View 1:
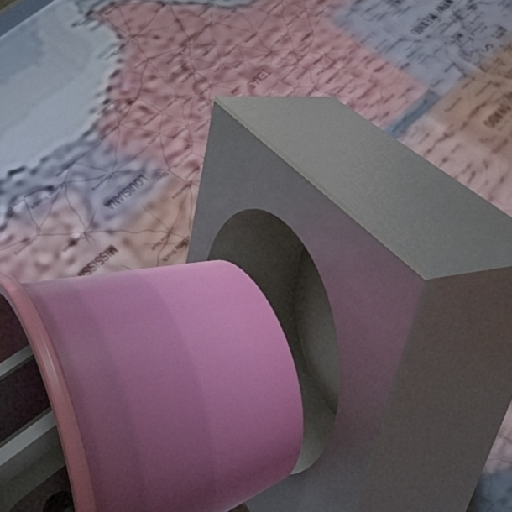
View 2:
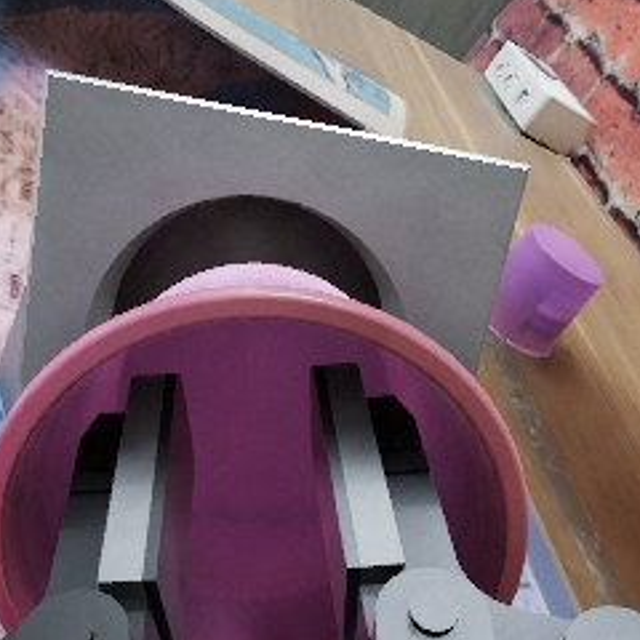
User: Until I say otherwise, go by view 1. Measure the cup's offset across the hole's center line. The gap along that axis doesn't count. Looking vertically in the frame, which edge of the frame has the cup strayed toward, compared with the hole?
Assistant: The bottom edge
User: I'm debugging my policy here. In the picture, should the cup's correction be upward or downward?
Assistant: Upward
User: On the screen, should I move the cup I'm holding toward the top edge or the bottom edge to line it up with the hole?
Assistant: top
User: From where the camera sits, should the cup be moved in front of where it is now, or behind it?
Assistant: in front
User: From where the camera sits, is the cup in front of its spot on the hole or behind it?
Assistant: behind
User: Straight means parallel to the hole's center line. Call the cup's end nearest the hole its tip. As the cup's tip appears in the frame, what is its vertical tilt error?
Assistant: Tip tilted up
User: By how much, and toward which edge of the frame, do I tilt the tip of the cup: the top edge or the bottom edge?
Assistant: 6° toward the bottom edge
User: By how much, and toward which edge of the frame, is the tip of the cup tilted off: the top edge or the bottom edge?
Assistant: 6° toward the top edge
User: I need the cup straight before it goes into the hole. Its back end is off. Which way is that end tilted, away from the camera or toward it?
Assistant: Away from the camera.
